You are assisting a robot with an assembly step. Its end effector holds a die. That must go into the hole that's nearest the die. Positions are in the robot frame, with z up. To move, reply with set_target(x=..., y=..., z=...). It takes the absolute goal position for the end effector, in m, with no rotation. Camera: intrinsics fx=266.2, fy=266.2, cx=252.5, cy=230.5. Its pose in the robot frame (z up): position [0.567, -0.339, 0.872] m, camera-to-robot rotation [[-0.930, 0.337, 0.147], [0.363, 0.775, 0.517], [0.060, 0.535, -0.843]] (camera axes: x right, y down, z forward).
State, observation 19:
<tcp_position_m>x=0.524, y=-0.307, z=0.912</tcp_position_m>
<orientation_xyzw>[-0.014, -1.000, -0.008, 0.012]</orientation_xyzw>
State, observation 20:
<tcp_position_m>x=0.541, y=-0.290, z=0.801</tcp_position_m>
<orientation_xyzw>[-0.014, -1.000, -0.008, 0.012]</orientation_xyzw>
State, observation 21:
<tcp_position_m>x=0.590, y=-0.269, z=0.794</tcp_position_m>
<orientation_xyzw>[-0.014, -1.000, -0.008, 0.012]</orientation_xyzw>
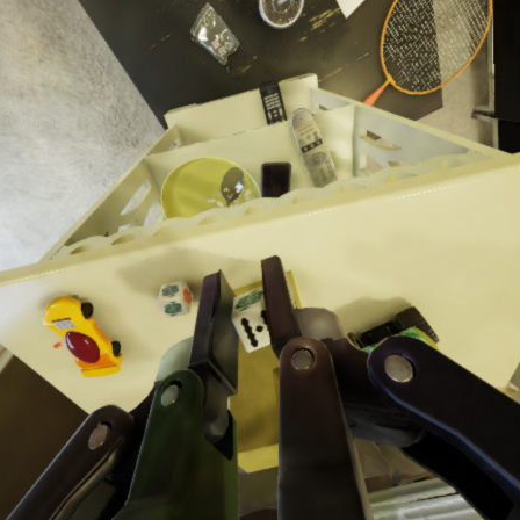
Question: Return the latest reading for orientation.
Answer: [-0.014, -1.000, -0.008, 0.012]
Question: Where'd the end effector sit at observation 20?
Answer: x=0.541, y=-0.290, z=0.801
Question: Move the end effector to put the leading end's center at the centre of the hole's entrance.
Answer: set_target(x=0.589, y=-0.237, z=0.798)
